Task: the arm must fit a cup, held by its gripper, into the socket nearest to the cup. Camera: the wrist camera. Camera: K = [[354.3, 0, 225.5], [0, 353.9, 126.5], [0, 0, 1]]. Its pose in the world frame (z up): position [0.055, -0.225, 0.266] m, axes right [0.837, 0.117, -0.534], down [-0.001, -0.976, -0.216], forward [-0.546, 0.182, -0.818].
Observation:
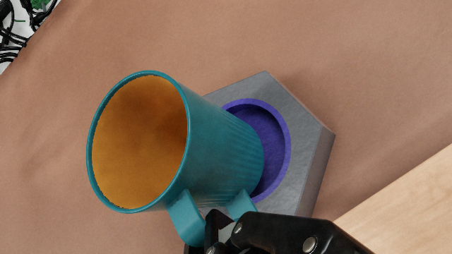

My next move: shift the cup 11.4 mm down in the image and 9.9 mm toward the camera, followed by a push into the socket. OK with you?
No. That move goes the wrong way. Move the cup 11.4 mm up in the image and 9.9 mm toward the camera. Then push it straight in.

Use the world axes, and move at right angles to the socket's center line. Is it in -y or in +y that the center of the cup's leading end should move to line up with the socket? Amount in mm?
+y, 9.2 mm

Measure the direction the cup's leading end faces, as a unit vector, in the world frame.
[0.00, 0.01, -1.00]

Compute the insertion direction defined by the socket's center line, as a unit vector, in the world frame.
[0.00, 0.00, -1.00]
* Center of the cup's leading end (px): [225, 161]
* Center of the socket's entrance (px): [240, 150]
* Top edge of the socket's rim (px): [253, 104]
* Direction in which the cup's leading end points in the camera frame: [0.53, 0.21, 0.82]
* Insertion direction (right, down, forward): [0.53, 0.22, 0.82]
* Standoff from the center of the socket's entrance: 0.2 mm
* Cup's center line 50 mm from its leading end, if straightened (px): [185, 151]
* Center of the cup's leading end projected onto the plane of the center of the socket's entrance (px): [225, 161]
